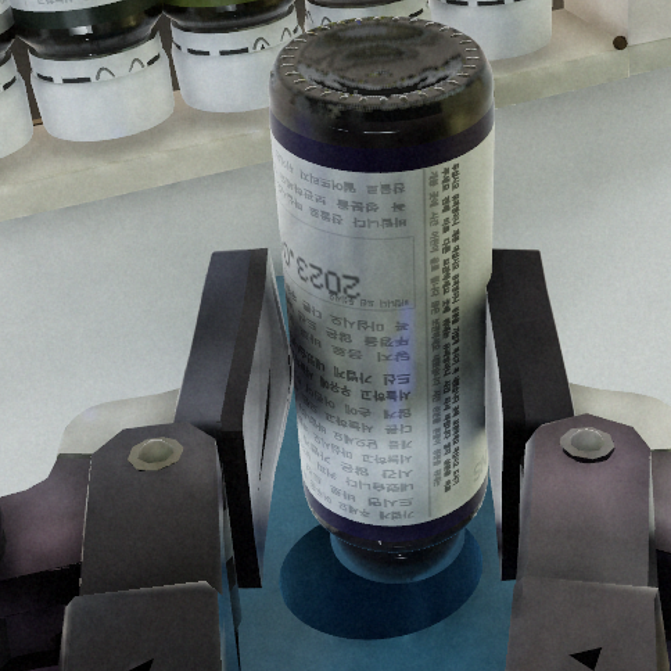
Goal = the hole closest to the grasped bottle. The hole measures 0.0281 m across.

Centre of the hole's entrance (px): [380, 568]
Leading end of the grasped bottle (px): [397, 533]
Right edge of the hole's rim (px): [481, 553]
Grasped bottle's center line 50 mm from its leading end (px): [386, 219]
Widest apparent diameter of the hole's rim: 205 px
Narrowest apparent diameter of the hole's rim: 132 px
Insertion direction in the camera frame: [0.08, 0.86, 0.50]
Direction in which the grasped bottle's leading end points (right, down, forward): [0.01, 0.80, 0.60]
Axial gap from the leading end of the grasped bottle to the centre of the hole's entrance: 5.8 mm
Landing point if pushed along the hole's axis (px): [401, 566]

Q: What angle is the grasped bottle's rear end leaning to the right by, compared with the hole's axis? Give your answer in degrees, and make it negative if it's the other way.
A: 3

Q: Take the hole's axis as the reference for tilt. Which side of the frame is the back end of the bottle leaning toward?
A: Right

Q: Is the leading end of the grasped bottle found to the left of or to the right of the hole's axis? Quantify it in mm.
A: Right, 2.9 mm

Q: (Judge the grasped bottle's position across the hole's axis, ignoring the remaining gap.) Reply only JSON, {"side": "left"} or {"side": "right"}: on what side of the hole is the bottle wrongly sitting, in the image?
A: {"side": "right"}

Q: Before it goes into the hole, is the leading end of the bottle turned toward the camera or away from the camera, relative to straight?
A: away

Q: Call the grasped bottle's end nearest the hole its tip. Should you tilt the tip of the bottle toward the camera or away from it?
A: toward
